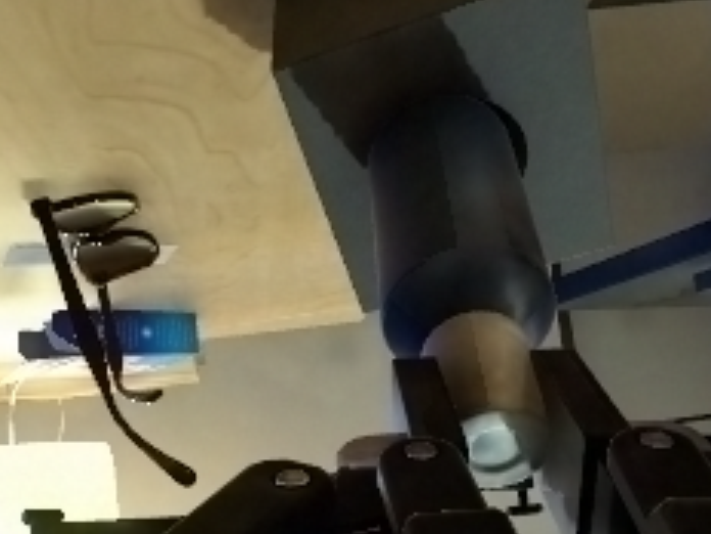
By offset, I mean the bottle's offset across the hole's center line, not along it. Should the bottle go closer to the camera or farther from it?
Farther

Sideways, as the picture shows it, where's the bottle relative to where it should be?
Too far left

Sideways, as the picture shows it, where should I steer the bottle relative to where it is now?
Further right

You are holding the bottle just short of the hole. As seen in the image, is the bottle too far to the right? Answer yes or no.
No
